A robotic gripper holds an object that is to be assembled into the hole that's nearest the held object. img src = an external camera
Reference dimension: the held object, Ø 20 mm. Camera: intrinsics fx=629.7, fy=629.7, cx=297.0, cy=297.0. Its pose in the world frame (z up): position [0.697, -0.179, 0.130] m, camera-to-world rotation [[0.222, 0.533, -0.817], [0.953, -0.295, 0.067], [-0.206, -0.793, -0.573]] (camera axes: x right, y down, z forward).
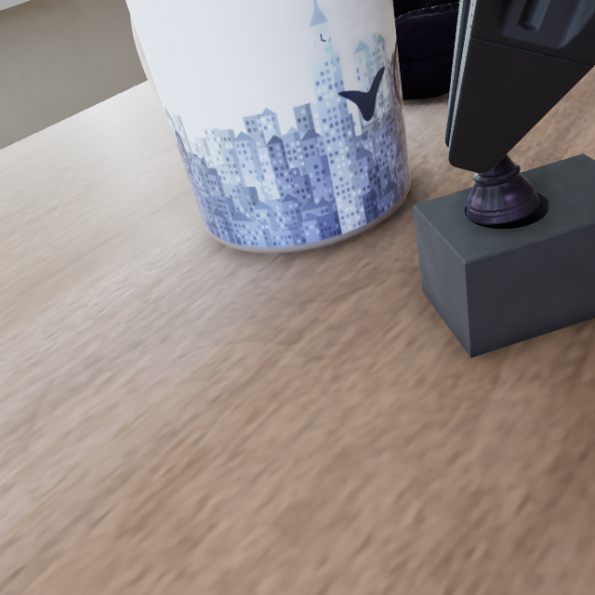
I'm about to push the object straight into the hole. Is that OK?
No. Tilt the object's upper end 7 deg right and 3 deg closer to the camera, pivoting on its lower end. Move the object 1 mm right and 2 mm farther from the camera. Then slide it straight in.
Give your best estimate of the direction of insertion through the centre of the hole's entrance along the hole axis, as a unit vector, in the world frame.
[0.00, 0.00, -1.00]
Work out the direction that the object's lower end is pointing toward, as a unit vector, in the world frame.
[0.11, 0.08, -0.99]
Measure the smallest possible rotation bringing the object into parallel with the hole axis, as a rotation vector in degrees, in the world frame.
[-5, 6, 0]
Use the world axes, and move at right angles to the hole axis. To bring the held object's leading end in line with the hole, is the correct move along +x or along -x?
-x
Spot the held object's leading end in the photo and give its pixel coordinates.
[502, 207]
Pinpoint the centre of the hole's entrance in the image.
[506, 207]
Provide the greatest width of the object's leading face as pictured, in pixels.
74 px
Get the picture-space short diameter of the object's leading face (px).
31 px
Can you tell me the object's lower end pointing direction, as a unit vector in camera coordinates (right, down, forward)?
[0.31, 0.82, 0.48]
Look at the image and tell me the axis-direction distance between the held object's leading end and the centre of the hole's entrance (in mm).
1 mm
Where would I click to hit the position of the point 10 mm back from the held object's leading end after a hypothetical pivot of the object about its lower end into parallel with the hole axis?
[501, 175]
